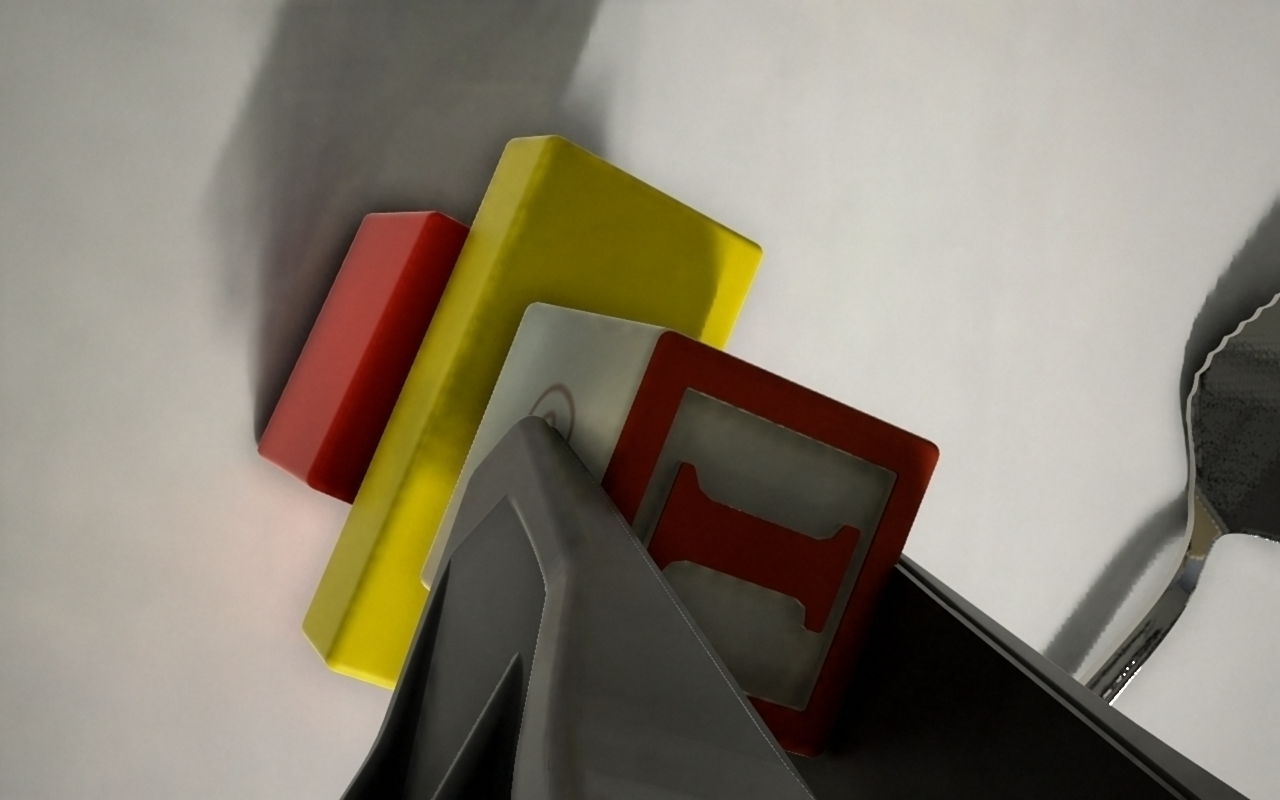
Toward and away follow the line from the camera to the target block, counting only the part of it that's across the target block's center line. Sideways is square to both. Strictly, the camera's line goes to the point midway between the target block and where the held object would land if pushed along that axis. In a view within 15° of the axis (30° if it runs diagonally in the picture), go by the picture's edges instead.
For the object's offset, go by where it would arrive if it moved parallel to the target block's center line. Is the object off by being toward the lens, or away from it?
Away from the lens, 2 mm.
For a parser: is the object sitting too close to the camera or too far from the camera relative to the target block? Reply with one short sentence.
It is too far from the camera.
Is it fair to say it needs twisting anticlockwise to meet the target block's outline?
No
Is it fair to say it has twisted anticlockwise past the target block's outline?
Yes
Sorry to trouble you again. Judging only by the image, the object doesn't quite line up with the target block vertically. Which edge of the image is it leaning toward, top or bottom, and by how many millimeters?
Bottom, 2 mm
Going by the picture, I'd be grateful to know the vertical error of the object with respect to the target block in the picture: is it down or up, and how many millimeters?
Down, 2 mm
